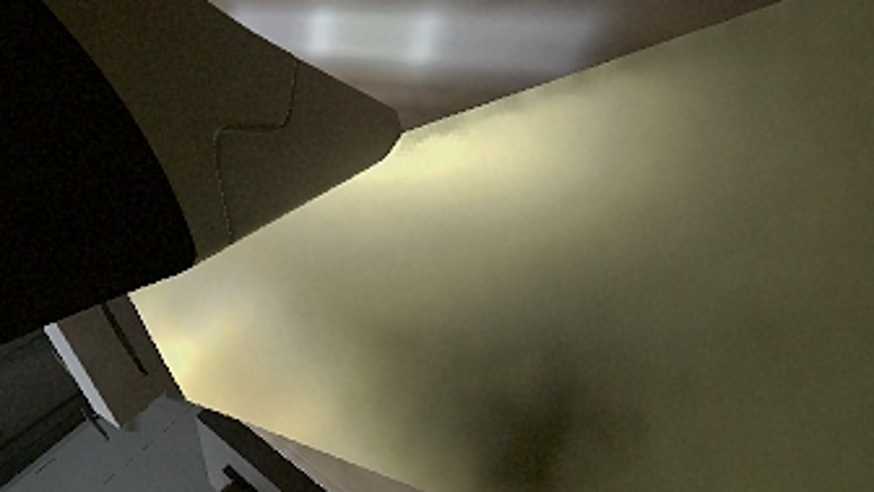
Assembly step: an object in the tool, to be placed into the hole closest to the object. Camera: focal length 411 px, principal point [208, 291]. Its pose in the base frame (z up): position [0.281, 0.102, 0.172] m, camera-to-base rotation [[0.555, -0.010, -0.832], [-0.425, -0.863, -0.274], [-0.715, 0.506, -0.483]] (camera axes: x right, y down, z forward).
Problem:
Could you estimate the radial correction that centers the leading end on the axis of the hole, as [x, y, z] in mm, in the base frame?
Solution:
[0.0, -2.6, -6.1]
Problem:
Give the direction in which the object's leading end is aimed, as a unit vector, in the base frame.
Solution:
[-1.00, 0.00, 0.01]
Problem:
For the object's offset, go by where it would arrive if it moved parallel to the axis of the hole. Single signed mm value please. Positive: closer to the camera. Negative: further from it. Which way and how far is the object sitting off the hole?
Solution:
6.4
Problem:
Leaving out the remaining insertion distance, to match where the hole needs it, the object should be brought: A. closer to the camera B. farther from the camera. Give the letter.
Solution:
B
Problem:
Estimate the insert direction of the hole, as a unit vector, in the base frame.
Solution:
[-1.00, 0.00, 0.00]
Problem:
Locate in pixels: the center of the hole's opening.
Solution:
[109, 316]
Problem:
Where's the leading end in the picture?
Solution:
[145, 325]
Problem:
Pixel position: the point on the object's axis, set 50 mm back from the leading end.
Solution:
[213, 333]
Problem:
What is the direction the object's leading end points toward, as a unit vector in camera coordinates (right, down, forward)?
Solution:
[-0.56, 0.02, 0.83]
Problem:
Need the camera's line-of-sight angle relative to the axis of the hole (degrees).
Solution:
20°
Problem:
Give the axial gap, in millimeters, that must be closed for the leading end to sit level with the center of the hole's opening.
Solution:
Hard to tell from this far: roughly 47 to 71 mm. A closer look would settle it.
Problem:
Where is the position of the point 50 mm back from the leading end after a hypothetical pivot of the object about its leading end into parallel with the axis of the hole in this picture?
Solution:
[212, 334]
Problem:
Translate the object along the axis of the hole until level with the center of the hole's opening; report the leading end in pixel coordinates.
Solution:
[98, 318]
